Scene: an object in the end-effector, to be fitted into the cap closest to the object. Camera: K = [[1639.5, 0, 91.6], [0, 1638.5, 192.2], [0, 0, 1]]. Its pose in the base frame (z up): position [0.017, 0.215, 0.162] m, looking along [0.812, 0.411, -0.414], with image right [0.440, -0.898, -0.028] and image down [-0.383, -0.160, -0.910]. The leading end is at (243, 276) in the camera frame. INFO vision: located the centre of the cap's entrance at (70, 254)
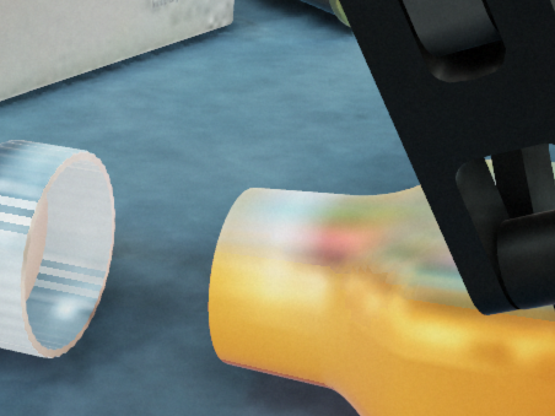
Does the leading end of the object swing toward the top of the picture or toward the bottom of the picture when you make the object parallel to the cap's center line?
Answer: up
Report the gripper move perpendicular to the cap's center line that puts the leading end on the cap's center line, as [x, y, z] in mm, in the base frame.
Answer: [-3.6, 0.0, -0.5]
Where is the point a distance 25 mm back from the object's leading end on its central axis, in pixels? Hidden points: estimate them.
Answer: (373, 296)
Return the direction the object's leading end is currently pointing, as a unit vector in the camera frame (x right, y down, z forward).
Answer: [-0.89, -0.12, 0.43]
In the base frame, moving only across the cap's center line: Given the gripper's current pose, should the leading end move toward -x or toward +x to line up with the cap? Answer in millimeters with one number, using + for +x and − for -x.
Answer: -4
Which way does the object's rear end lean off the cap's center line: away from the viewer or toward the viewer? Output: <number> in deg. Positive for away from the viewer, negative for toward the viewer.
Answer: -1
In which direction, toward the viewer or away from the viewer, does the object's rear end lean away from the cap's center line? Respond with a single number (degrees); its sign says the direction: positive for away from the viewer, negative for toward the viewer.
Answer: -1
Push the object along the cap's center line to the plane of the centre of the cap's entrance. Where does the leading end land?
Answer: (78, 244)
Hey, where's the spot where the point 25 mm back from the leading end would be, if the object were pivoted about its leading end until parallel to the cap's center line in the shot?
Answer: (373, 300)
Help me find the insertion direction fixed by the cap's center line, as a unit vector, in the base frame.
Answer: [0.00, 1.00, 0.00]
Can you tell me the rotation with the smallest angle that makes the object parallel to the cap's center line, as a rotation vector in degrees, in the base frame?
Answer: [2, 0, 0]
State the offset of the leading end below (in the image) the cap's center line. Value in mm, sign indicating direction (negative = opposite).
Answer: -2
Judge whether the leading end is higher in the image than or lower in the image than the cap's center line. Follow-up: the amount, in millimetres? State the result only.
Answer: 2 mm higher
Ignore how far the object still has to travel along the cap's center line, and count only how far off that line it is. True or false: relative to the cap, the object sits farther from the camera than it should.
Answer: True
